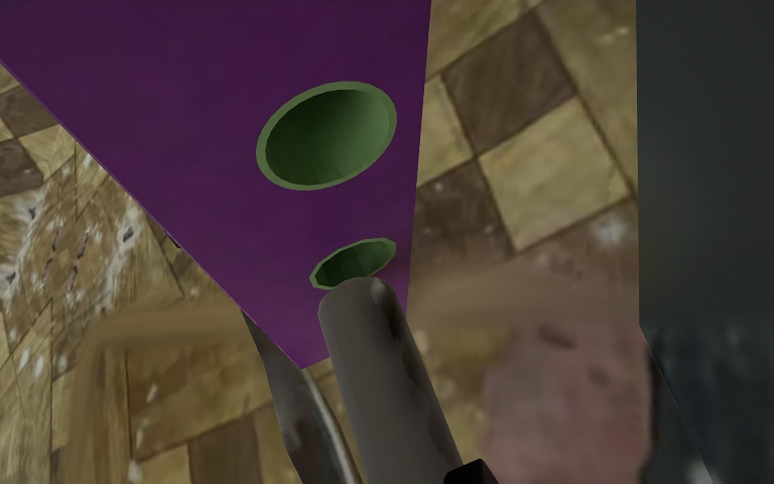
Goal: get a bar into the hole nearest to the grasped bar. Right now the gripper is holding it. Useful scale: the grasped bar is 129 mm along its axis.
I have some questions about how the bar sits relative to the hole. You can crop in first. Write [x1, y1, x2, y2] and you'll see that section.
[190, 94, 580, 484]
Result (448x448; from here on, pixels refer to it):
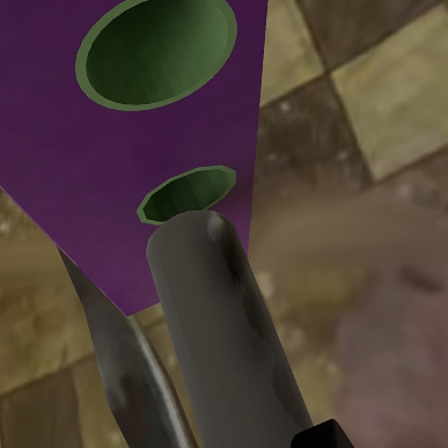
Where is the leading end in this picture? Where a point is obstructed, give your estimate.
[182, 218]
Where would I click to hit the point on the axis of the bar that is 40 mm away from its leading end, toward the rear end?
[248, 409]
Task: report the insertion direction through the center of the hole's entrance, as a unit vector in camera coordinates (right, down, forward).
[-0.40, -0.81, 0.42]
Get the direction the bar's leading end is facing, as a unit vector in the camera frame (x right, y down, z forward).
[-0.34, -0.83, 0.43]
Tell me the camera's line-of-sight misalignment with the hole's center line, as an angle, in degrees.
66.2°
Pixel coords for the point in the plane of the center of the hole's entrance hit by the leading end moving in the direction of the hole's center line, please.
[177, 206]
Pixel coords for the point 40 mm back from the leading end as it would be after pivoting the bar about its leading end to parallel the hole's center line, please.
[262, 403]
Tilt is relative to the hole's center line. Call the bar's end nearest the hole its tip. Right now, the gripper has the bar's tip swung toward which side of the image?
Right
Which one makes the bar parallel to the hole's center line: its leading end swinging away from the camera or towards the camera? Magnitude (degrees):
towards, 0.6°
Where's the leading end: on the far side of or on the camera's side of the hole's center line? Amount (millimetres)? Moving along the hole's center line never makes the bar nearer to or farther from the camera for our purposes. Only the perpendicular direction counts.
far side, 2.3 mm
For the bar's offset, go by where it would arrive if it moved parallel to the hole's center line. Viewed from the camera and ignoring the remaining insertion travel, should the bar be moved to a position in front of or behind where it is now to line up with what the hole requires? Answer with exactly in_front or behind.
in_front
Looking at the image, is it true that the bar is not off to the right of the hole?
Yes
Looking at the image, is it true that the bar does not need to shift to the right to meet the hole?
No
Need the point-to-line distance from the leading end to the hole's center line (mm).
3.7 mm
